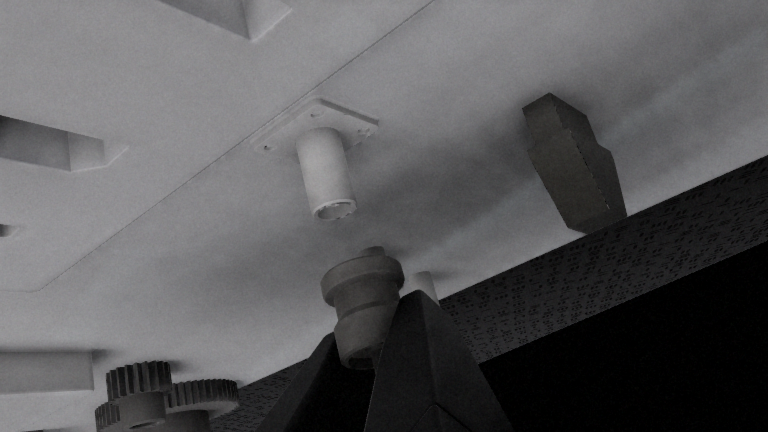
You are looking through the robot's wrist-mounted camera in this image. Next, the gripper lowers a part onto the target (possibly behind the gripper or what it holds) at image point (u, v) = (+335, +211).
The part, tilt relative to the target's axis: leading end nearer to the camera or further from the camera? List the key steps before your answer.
If it were straight, the part would be seen about 73° from end-on
It's seen about 65° from end-on
Its rear end leans 73 - 65 = 8° nearer to the camera, so its leading end points further from the camera
Answer: Further
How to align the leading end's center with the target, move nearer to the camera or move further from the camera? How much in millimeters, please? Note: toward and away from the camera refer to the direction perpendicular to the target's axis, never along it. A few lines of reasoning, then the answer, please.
Leading end at (360,274), target at (335,211)
Gap along the axis ≈ 11.4 mm
Pushed straight on, it lands at (346,215)
Its miss has a component of 6.1 px further from the camera
Scale that way ≈ 2.11 px/mm
Offset = 6.1 / 2.11 = 2.9 mm
Answer: 2.9 mm nearer
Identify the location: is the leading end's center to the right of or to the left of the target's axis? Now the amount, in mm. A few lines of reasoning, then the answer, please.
Leading end at (360,274), target at (335,211)
Gap along the axis ≈ 11.4 mm
Pushed straight on, it lands at (346,215)
Its miss has a component of 9.8 px to the right
Scale that way ≈ 5.59 px/mm
Offset = 9.8 / 5.59 = 1.8 mm
Answer: 1.8 mm right
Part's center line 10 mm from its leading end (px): (373,326)
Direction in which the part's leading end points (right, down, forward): [-0.24, -0.84, 0.48]
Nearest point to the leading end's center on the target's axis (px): (349,271)
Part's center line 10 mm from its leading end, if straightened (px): (374,328)
